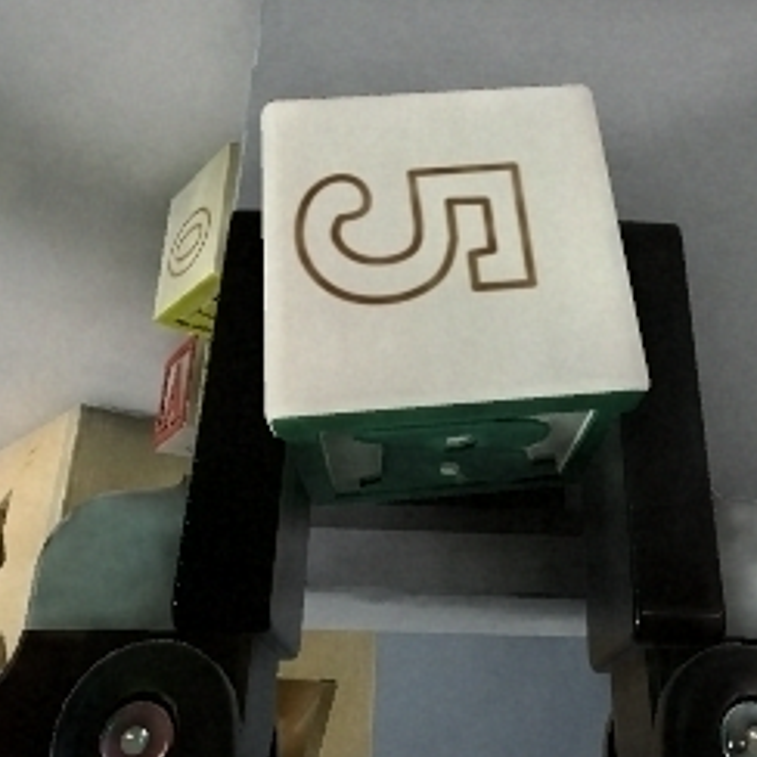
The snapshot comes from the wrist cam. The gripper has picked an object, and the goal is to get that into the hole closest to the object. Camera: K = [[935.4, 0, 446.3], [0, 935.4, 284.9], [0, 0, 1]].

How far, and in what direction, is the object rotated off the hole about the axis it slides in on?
7 degrees counterclockwise

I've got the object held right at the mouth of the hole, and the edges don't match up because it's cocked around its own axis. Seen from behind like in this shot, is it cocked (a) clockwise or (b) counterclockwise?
b

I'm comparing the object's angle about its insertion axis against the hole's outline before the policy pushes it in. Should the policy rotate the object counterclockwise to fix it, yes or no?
No.

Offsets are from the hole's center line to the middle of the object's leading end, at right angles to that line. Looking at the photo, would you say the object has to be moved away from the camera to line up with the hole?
Yes

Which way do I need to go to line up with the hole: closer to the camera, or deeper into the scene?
Deeper into the scene.

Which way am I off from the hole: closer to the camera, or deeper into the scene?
Closer to the camera.

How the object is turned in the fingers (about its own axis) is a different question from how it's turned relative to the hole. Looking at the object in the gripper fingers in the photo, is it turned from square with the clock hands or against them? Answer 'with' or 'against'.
against

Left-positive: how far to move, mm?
-2 mm

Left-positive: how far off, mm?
2 mm
